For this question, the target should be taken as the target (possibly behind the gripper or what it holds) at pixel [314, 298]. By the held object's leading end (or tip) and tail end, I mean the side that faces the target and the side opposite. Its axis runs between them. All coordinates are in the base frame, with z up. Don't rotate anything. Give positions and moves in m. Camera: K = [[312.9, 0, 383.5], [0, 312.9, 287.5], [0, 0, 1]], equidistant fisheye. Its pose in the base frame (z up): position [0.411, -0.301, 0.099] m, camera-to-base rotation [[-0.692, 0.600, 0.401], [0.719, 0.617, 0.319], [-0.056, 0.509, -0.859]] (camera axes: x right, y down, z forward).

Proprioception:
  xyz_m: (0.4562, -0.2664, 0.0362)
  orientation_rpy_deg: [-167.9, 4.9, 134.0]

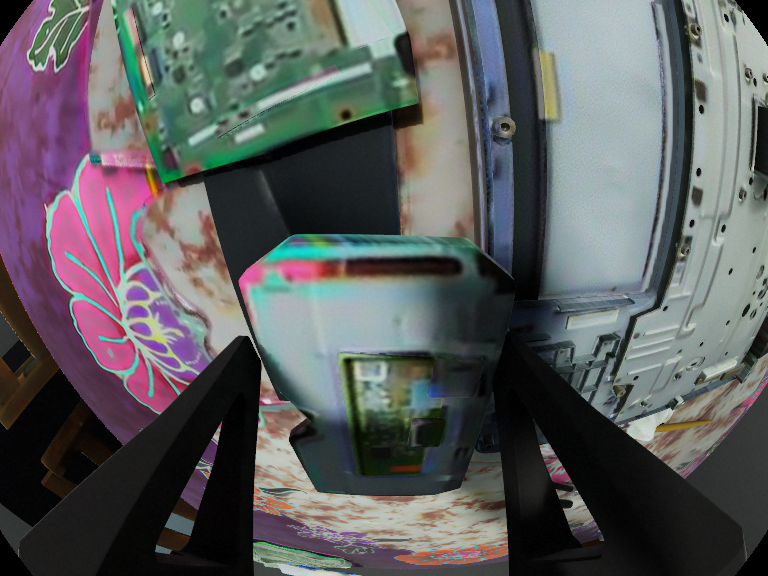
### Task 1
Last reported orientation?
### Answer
[-167.9, 4.9, 134.0]
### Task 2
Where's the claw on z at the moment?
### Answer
0.0362 m
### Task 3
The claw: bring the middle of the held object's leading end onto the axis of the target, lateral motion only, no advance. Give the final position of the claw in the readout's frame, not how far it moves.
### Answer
(0.4593, -0.3003, 0.0362)
